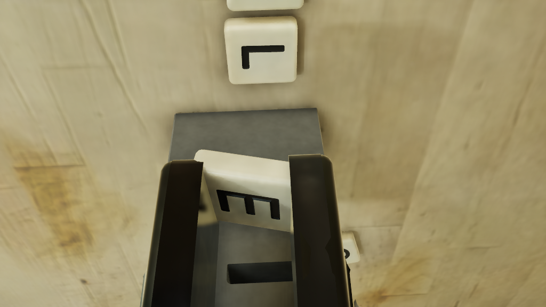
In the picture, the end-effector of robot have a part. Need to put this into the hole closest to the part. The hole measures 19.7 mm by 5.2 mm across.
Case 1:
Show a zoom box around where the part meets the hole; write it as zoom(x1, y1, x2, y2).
zoom(120, 77, 350, 307)
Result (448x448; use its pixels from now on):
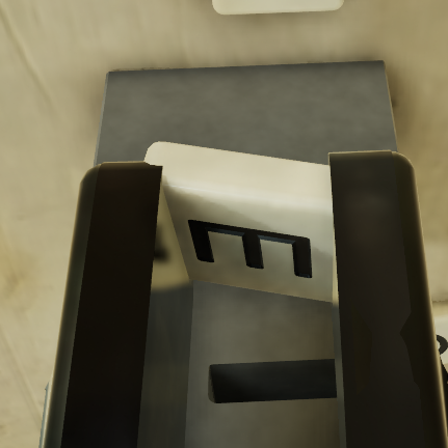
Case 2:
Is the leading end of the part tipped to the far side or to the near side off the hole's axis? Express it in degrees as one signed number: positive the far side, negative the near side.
9
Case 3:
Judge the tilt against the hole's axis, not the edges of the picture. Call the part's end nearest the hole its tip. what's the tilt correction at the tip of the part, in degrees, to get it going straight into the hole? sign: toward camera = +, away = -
+9°
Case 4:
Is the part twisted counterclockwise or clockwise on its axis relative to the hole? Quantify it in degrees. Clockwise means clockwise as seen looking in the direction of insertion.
13° clockwise
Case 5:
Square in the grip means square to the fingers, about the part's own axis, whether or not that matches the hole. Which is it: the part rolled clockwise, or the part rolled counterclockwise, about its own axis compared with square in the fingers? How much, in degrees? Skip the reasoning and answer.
12° clockwise
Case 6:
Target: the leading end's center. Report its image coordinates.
(260, 273)
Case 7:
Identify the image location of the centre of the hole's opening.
(291, 380)
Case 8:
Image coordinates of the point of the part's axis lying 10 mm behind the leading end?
(253, 225)
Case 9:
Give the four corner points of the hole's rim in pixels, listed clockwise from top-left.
(208, 364), (372, 356), (377, 395), (207, 403)
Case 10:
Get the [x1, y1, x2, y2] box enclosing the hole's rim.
[207, 356, 377, 403]
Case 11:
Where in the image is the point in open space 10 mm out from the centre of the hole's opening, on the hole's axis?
(289, 334)
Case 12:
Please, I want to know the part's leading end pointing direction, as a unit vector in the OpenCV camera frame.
[0.03, 0.56, 0.83]
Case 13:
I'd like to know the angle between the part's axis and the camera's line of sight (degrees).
27
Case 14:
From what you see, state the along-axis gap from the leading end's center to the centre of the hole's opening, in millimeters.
21.4
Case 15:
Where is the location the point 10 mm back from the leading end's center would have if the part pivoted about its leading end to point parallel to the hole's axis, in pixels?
(255, 210)
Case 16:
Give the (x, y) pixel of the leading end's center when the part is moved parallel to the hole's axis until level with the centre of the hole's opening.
(268, 380)
